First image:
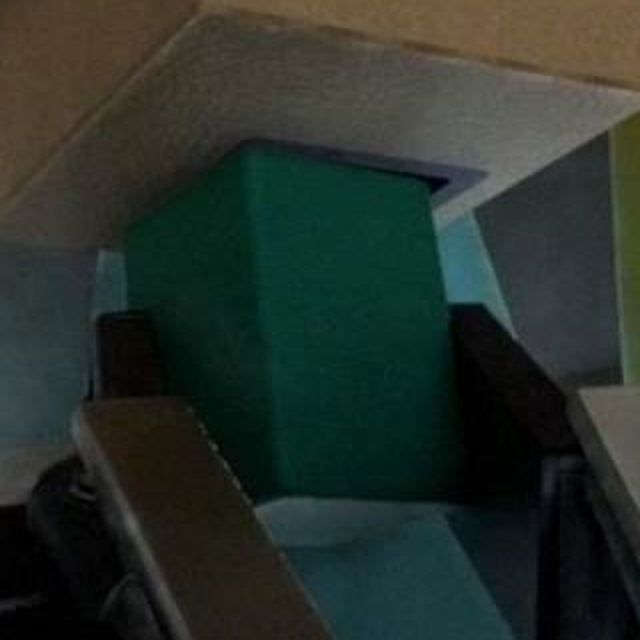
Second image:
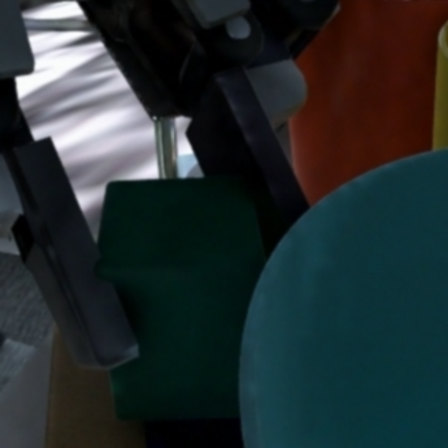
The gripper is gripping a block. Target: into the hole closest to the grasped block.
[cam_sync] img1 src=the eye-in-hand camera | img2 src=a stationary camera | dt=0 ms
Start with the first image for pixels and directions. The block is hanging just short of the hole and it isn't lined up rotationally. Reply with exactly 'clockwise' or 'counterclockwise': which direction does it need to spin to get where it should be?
counterclockwise

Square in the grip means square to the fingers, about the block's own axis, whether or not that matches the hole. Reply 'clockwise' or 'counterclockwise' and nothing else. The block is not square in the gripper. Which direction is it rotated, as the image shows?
clockwise

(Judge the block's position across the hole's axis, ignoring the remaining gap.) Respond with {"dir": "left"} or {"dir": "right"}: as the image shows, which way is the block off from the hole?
{"dir": "left"}

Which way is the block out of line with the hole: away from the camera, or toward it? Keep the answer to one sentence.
It is out of line toward the camera.

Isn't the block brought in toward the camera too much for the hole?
Yes
